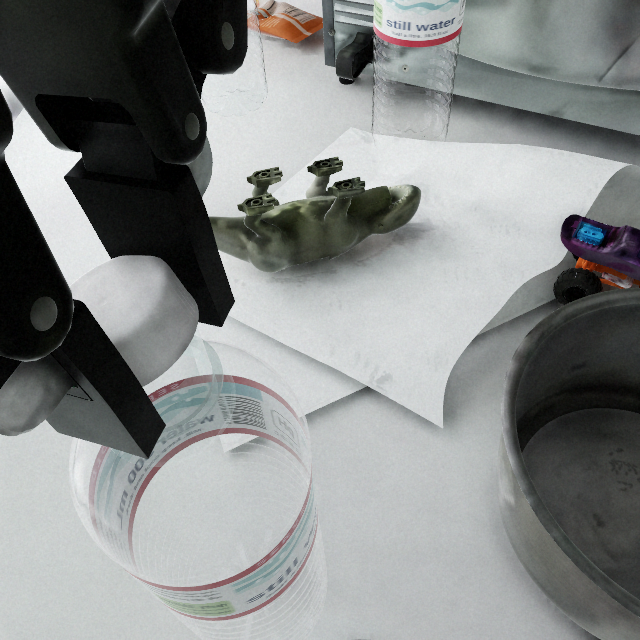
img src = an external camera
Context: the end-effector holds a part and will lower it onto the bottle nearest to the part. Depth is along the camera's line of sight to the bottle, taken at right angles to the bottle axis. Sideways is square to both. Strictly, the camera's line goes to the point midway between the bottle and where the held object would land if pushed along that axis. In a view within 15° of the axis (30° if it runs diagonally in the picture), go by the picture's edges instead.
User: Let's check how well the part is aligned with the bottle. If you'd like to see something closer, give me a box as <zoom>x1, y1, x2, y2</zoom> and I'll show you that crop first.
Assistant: <zoom>0, 200, 300, 500</zoom>
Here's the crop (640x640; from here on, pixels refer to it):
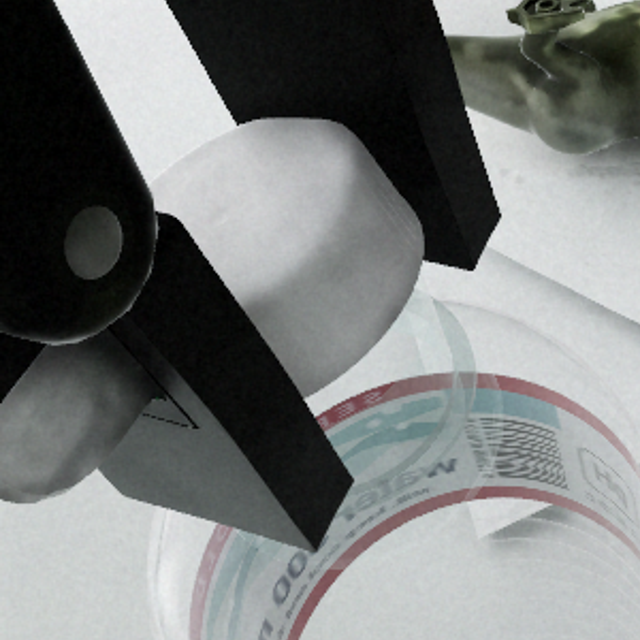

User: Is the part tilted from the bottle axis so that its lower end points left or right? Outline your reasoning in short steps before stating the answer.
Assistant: Lower end at [289, 296]
10 mm back along its center line: [226, 224]
If it were straight, that would be at [254, 227]
The difference has a component of 24.0 px left
At about 12.11 px/mm, that's 24.0 / 12.11 = 2.0 mm
Its rear end leans asin(2.0 / 10) = 12° that way, so its lower end points right
Answer: Right

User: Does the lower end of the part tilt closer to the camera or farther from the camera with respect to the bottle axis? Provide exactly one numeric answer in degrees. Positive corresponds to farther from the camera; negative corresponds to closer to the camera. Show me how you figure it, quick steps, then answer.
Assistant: If it were straight, the part would be seen about 42° from end-on
It's seen about 55° from end-on
Its rear end leans 55 - 42 = 13° farther from the camera, so its lower end points closer to the camera
Answer: -13
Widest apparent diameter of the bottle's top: 286 px
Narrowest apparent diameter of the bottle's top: 218 px
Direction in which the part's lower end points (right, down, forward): [0.33, 0.64, 0.69]
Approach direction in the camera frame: [0.05, 0.62, 0.78]
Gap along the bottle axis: 15.5 mm
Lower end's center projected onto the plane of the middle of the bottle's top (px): [336, 386]
